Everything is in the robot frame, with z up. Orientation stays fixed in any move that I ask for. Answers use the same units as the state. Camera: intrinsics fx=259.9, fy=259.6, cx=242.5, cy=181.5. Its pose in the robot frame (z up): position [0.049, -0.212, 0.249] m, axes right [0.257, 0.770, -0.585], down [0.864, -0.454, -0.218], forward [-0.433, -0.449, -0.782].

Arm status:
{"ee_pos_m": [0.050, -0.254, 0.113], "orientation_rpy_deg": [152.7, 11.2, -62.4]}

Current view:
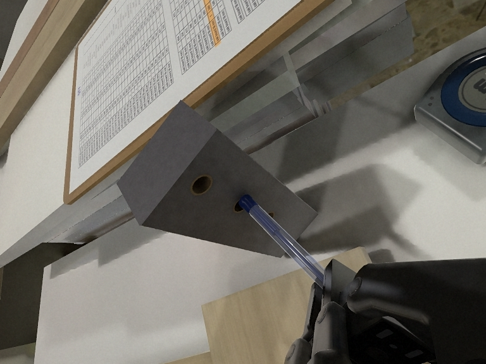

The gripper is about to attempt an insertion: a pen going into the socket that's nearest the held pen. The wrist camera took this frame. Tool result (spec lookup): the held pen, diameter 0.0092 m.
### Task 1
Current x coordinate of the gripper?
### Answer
0.050 m
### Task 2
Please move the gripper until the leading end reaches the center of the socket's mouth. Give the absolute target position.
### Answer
[0.051, -0.258, 0.111]
